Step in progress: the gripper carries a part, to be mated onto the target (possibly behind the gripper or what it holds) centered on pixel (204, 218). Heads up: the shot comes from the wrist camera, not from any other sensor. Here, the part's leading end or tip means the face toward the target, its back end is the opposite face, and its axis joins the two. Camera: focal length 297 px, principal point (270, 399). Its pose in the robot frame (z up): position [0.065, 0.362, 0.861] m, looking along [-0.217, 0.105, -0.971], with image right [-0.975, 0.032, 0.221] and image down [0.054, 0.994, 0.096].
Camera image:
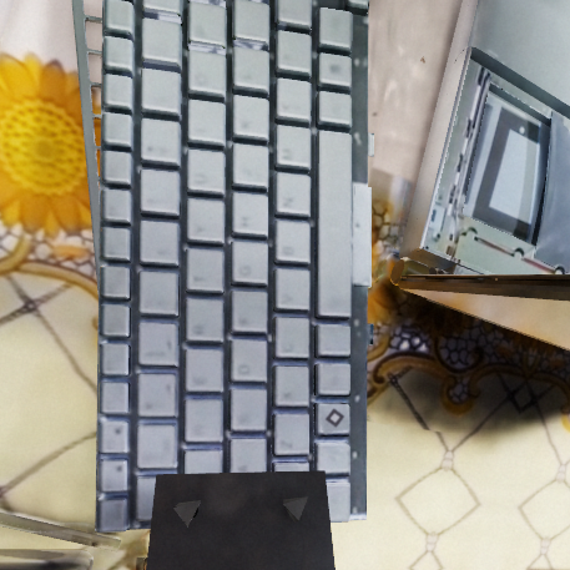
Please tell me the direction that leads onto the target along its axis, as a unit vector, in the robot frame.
[0.00, 0.00, -1.00]
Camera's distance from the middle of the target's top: 19.0 cm
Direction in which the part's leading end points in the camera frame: [-0.12, 0.01, 0.99]

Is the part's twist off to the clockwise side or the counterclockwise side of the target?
clockwise

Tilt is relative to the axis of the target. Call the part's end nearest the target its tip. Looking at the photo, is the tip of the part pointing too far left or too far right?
It's pointing too far right.

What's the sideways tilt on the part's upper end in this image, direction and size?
Left, 7°
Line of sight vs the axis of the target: 25 deg
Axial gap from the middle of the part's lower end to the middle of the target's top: 46 mm

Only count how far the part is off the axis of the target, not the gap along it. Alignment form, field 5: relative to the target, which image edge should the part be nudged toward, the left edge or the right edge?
Left edge
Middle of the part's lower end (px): (244, 206)

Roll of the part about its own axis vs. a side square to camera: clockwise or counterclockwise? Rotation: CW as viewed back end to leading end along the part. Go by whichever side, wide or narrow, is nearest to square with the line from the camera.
Counterclockwise

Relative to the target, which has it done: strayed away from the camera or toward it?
toward

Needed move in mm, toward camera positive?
-13 mm
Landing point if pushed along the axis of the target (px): (233, 250)

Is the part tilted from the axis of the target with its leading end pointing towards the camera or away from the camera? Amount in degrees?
Towards, 5 deg

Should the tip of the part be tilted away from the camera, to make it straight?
Yes
